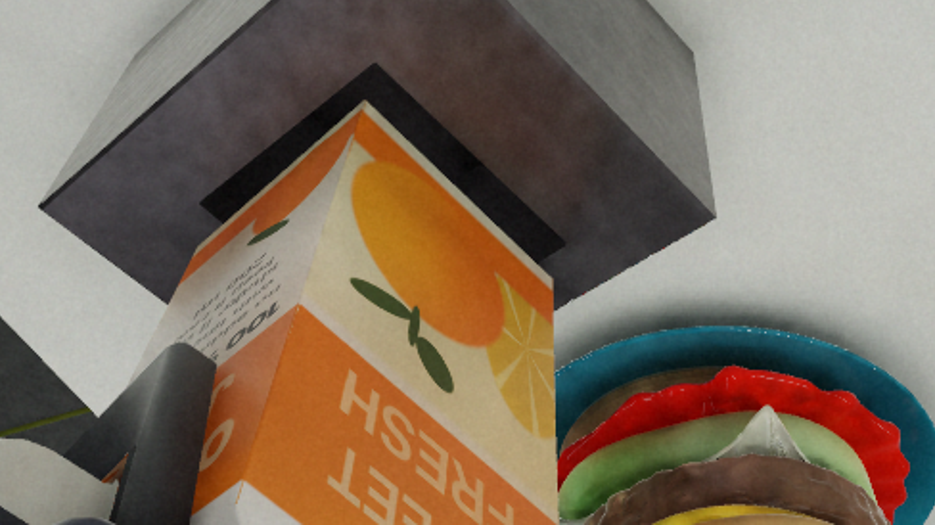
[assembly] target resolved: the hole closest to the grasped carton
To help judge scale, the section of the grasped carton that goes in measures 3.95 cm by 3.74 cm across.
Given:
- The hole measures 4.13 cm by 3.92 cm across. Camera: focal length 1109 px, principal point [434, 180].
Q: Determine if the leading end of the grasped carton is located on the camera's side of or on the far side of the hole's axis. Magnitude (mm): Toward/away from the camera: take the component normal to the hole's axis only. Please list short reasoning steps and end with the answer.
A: Leading end at [373, 263], hole at [381, 223]
Gap along the axis ≈ 5.7 mm
Pushed straight in, it lands at [379, 239]
Its miss has a component of 15.4 px away from the camera
Scale that way ≈ 4.98 px/mm
Offset = 15.4 / 4.98 = 3.1 mm
=> Far side, 3.1 mm
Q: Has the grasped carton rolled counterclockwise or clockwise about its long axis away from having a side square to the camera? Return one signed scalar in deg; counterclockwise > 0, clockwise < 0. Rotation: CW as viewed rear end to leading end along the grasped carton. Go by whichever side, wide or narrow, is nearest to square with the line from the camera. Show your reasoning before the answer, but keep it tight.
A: Across its leading end, its midline runs from [276, 176] to [463, 344]
Square to the camera, that would run from [244, 232] to [500, 294]
So it's rolled about 33° clockwise
=> -33
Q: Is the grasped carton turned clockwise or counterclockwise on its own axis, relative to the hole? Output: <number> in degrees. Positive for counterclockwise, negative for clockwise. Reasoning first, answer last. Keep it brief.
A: Across its leading end, its midline runs from [276, 176] to [463, 344]
Matched to the hole, that would run from [278, 174] to [461, 345]
So it's rolled about 1° counterclockwise
=> 1
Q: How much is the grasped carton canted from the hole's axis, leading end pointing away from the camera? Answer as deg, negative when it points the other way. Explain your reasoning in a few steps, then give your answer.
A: If it were straight, the grasped carton would be seen about 43° from end-on
It's seen about 34° from end-on
Its rear end leans 43 - 34 = 9° towards the camera, so its leading end points away from the camera
=> 9
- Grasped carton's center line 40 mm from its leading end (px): [327, 450]
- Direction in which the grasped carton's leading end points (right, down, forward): [0.09, -0.48, 0.87]
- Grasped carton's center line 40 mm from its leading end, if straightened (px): [321, 482]
